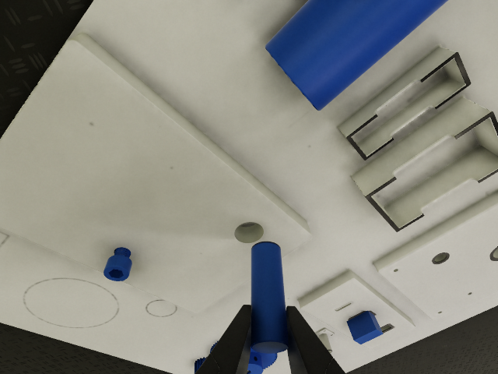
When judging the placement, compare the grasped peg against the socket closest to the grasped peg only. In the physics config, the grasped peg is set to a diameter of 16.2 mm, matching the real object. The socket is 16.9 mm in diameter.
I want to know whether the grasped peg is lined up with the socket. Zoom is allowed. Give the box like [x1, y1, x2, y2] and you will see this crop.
[140, 164, 350, 374]
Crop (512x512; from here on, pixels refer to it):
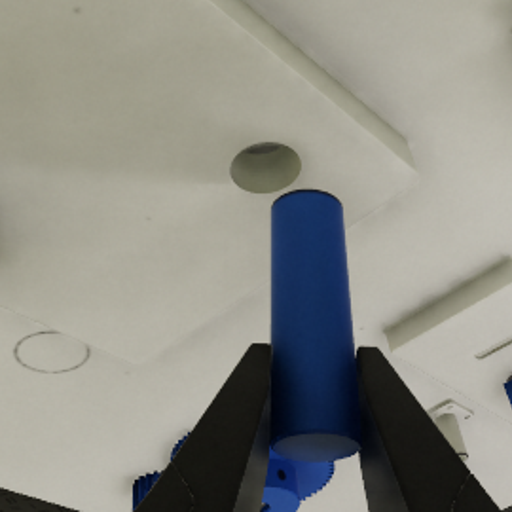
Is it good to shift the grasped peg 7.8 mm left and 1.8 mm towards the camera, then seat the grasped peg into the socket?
Not yet. Tilt the grasped peg's tail end 7 degrees right and 7 degrees towards the camera, pivoting on its leading end. Then make that move, and push it straight in.
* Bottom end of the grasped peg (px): (306, 208)
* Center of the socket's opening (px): (265, 169)
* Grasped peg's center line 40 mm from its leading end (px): (314, 393)
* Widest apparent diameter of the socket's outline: 71 px
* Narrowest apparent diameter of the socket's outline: 50 px
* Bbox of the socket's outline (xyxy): [230, 143, 300, 193]
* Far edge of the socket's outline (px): (270, 193)
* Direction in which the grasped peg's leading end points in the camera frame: [0.01, -0.70, 0.71]
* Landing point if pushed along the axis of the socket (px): (298, 169)
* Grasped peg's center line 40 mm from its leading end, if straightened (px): (339, 378)
